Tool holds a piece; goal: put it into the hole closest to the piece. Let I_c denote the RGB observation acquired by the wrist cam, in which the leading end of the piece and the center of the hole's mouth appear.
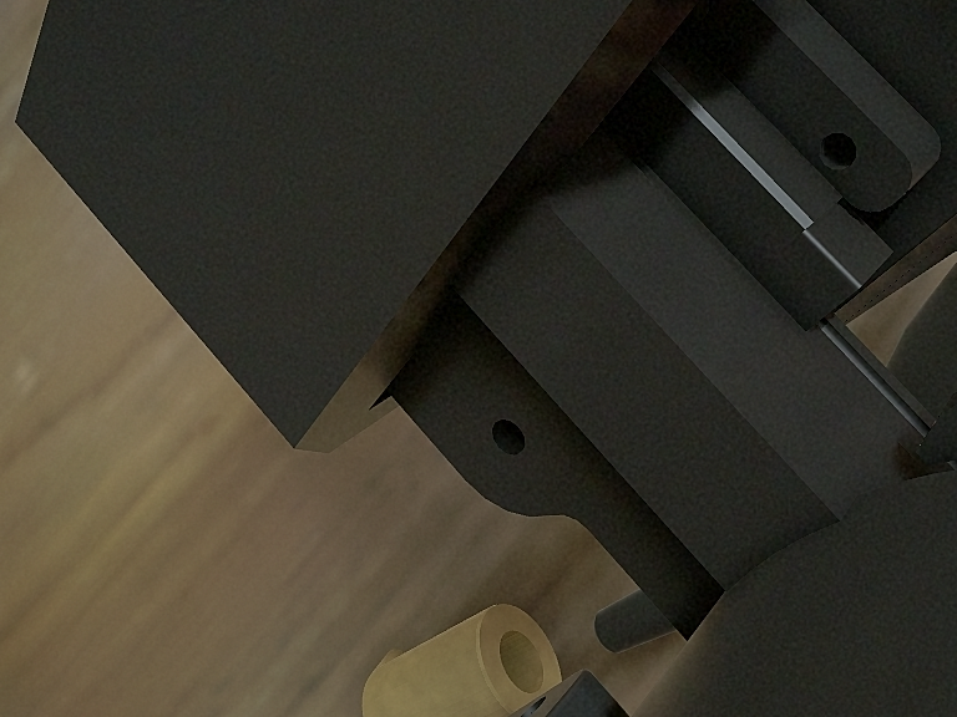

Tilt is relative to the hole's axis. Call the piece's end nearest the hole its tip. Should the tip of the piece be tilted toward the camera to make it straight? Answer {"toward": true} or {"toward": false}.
{"toward": false}

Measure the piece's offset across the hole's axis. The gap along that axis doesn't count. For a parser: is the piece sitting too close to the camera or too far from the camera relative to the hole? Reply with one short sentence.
It is too far from the camera.

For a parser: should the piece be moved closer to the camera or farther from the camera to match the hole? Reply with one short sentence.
It should be moved closer to the camera.

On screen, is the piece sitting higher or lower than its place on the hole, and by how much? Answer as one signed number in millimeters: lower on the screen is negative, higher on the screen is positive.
-2 mm

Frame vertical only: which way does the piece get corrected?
Toward the top

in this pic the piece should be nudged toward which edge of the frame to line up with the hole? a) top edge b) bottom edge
a
